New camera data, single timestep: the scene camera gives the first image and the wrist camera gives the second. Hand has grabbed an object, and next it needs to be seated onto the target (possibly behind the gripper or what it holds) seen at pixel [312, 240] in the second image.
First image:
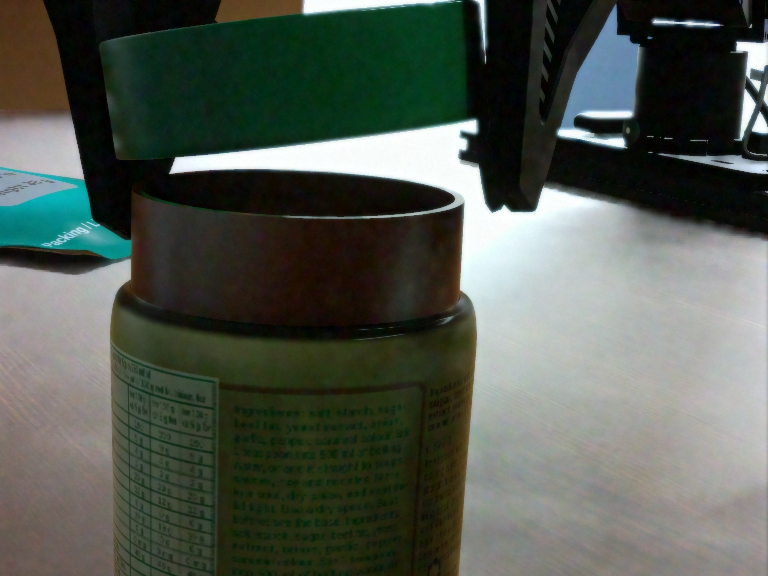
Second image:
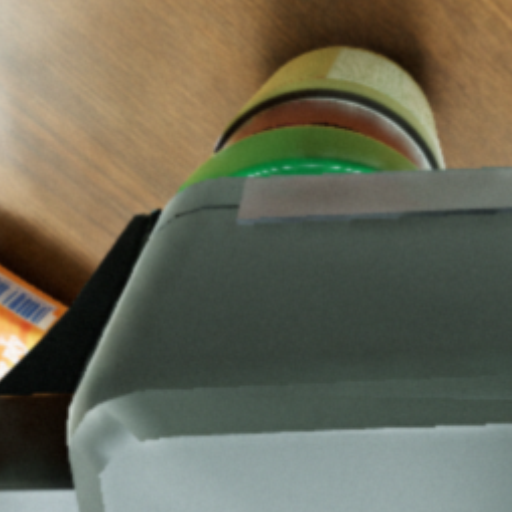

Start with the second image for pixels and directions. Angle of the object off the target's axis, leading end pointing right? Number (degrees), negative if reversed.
-9
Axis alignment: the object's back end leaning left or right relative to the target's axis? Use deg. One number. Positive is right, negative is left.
9
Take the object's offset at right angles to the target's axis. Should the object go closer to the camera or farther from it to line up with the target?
Closer
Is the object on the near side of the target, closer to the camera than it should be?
No
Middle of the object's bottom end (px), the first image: [304, 136]
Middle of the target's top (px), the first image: [299, 190]
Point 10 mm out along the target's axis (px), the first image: [301, 134]
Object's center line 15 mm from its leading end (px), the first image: [294, 51]
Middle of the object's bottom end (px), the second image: [306, 265]
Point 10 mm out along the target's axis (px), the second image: [307, 261]
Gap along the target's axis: 9.6 mm
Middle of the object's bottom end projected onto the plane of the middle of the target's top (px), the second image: [312, 245]
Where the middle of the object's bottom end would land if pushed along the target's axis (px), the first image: [302, 190]
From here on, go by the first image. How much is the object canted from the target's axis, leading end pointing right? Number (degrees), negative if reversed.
9
